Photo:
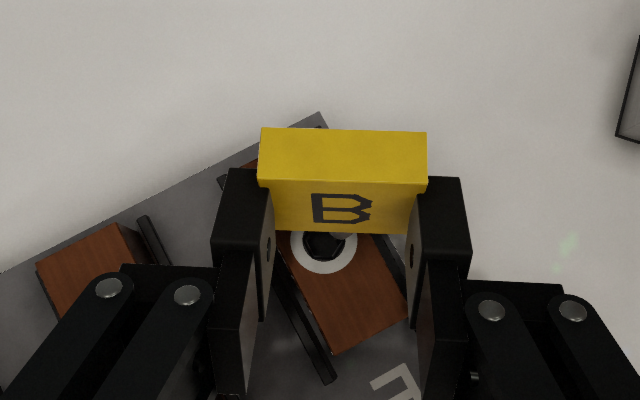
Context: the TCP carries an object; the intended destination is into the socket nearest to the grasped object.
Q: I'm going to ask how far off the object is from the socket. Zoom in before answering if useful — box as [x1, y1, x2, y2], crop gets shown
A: [240, 160, 370, 290]
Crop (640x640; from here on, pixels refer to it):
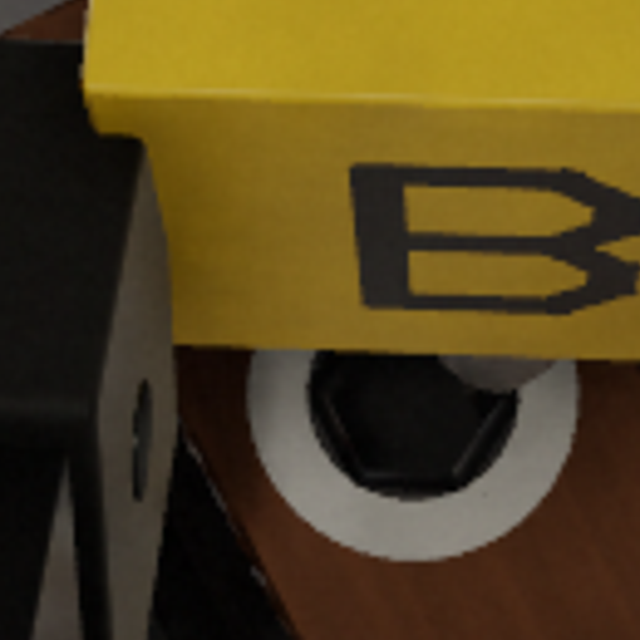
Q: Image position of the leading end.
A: x=498, y=341
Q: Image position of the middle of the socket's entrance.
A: x=413, y=395
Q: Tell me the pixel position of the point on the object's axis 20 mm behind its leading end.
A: x=502, y=156
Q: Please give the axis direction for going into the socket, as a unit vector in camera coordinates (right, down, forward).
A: [-0.04, 0.16, 0.99]
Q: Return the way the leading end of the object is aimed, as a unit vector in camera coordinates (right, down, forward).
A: [0.02, 0.37, 0.93]
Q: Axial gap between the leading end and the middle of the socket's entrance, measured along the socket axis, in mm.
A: Hard to tell from nearly end-on: about 0 to 9 mm. A side view would settle it.
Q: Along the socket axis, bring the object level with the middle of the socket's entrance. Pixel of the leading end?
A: x=493, y=349
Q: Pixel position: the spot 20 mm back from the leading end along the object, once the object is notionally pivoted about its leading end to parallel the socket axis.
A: x=536, y=276
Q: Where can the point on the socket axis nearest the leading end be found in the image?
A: x=416, y=388
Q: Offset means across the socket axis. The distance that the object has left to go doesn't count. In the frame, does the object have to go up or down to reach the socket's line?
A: It has to go down in the frame.
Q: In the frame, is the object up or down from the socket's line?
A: It's up from the line in the frame.
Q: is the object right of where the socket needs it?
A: yes
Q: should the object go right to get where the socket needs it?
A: no
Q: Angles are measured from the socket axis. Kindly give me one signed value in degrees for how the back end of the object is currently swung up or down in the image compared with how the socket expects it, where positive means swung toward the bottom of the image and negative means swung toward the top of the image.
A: -12.6°
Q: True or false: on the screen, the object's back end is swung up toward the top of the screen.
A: True
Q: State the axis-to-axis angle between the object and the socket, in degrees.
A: 13.0
